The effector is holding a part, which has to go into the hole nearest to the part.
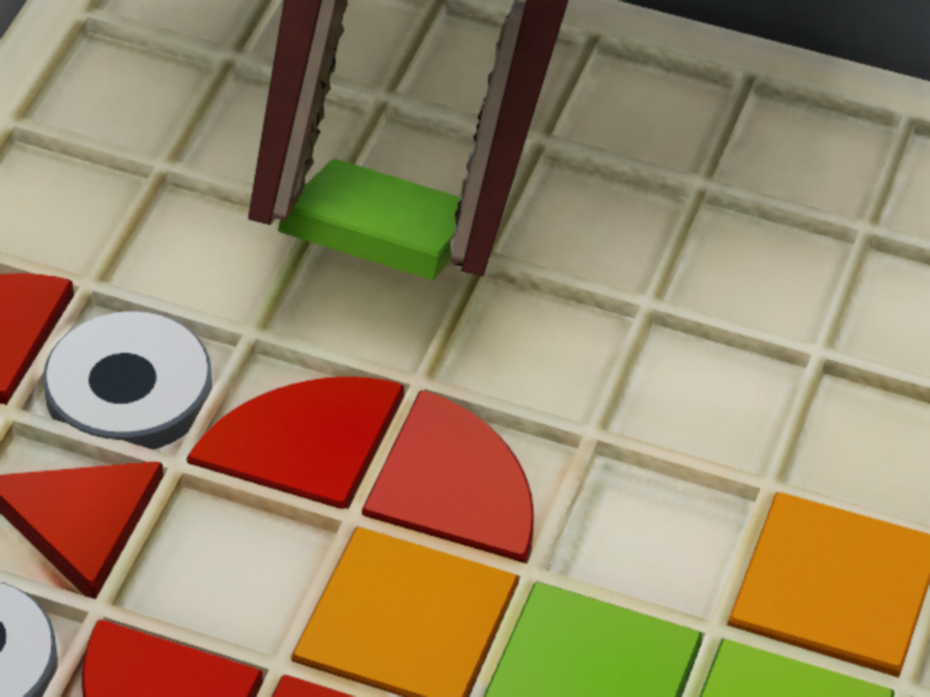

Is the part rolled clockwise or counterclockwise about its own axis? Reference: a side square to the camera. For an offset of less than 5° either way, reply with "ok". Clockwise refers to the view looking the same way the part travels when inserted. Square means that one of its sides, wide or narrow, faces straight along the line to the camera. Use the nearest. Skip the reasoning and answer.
clockwise
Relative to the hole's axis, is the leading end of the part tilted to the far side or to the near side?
near side
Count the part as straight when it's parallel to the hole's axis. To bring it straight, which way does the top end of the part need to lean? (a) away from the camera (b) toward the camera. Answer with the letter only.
b
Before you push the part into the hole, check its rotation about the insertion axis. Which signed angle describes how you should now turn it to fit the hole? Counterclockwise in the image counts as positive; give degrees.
-2°
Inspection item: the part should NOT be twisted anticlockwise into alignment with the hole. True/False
True
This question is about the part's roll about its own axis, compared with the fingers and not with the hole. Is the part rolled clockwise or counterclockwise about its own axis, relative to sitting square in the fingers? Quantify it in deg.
10° clockwise
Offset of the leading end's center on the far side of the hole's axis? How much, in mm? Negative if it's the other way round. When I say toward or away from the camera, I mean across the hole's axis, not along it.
5.3
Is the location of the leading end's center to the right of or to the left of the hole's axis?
right
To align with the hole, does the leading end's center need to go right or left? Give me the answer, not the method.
left
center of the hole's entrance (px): (369, 292)
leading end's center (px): (378, 230)
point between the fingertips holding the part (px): (372, 232)
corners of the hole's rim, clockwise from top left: (325, 214), (476, 257), (416, 374), (261, 328)
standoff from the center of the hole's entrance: 8.9 mm
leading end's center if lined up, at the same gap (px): (369, 254)
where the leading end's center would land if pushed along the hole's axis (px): (378, 268)
